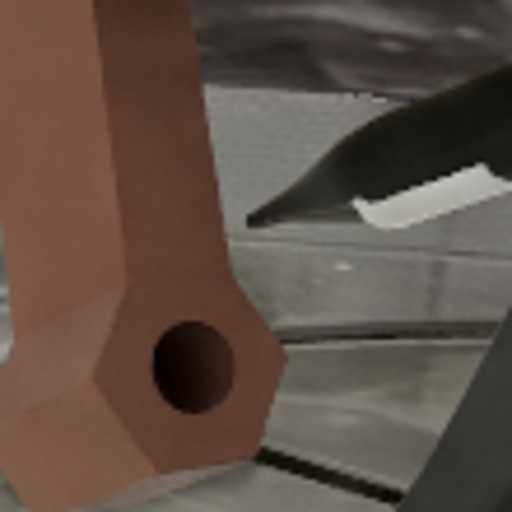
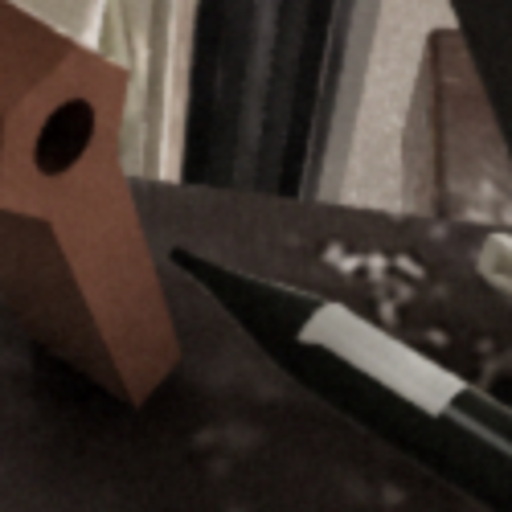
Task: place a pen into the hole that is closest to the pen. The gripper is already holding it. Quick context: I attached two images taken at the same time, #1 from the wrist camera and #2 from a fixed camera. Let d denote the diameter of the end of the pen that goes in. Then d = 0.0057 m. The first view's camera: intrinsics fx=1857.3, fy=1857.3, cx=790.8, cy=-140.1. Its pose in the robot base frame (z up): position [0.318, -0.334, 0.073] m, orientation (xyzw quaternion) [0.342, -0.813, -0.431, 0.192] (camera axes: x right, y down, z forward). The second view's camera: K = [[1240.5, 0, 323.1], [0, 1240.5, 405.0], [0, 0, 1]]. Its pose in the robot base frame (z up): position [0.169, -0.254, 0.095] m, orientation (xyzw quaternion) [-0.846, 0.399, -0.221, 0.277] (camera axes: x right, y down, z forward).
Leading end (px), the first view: [253, 221]
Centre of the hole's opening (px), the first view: [194, 366]
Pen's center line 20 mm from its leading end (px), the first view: [401, 165]
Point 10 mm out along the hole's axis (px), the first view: [258, 338]
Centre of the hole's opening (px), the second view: [65, 137]
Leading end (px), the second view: [174, 253]
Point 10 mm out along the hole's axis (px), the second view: [144, 188]
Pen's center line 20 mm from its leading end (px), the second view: [332, 354]
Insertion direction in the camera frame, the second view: [-0.80, -0.53, 0.29]
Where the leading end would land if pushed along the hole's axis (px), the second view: [86, 196]
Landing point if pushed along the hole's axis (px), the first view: [180, 258]

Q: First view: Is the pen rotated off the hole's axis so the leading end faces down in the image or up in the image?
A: Up

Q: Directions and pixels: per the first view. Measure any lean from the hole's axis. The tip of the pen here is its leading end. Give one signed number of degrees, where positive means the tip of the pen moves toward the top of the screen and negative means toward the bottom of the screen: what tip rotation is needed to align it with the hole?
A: -4

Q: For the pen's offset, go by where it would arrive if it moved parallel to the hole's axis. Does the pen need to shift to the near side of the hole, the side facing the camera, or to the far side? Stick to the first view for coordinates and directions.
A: near

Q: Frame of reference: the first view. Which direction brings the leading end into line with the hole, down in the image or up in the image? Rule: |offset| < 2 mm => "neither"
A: Down

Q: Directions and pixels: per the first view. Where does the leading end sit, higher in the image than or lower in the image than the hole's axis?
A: Higher

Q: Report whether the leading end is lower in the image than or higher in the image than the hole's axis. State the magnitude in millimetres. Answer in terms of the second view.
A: 3.7 mm lower

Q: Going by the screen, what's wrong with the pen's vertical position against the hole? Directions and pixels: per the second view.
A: It's low
